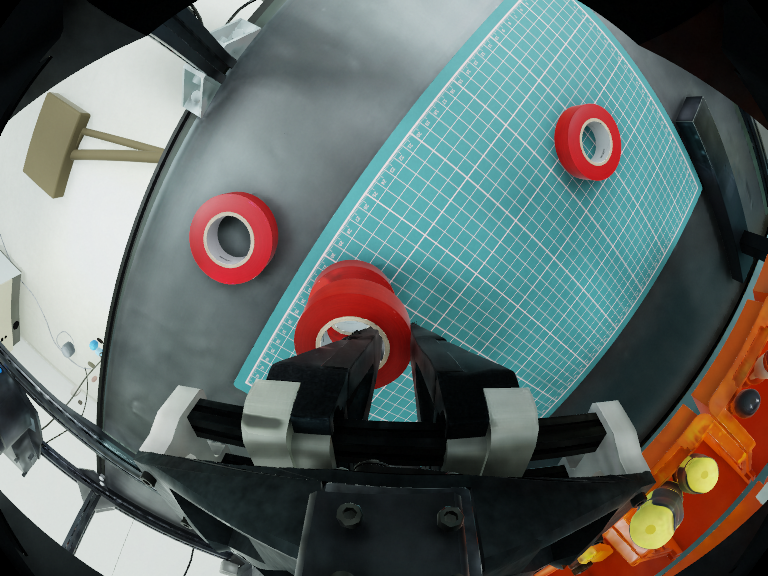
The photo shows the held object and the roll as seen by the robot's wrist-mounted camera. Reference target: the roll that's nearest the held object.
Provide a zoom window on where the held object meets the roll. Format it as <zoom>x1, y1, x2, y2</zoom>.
<zoom>250, 190, 480, 420</zoom>
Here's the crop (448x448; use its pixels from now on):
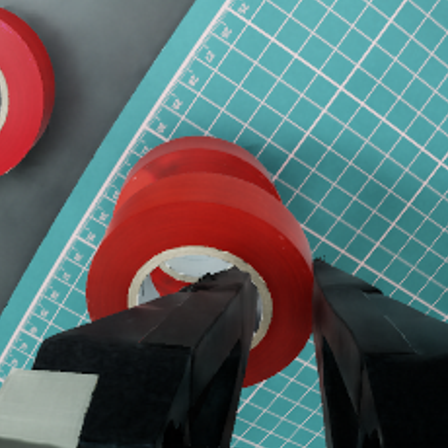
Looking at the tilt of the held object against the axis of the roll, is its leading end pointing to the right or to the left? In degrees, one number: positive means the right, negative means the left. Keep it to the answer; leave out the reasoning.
6
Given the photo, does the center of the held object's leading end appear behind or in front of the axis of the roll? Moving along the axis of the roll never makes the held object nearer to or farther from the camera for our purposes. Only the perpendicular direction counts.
in front
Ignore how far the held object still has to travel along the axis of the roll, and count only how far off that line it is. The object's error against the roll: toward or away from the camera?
Toward
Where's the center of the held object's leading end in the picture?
(206, 270)
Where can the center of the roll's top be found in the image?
(198, 235)
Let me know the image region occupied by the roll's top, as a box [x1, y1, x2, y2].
[111, 149, 287, 311]
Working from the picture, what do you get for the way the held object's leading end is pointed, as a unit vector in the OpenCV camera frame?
[0.00, -0.42, 0.91]
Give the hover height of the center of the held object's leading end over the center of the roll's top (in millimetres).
37.7
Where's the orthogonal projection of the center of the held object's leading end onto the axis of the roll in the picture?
(201, 290)
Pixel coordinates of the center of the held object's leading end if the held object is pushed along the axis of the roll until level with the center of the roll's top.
(203, 217)
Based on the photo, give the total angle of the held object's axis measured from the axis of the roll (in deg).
8
